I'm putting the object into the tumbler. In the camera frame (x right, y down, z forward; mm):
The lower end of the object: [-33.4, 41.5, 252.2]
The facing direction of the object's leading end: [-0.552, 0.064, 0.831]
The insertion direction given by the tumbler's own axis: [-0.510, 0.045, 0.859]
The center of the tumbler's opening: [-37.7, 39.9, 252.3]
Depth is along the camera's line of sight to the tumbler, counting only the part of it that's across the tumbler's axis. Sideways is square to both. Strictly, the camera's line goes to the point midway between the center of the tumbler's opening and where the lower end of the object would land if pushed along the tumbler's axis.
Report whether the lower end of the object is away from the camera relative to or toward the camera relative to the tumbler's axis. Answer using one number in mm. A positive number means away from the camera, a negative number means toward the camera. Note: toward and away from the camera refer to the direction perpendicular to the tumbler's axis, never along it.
4.0
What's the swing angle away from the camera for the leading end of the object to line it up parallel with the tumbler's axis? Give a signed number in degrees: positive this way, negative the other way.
2
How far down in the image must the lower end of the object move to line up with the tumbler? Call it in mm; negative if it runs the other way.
-0.6
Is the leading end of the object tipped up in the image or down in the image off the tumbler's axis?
Down
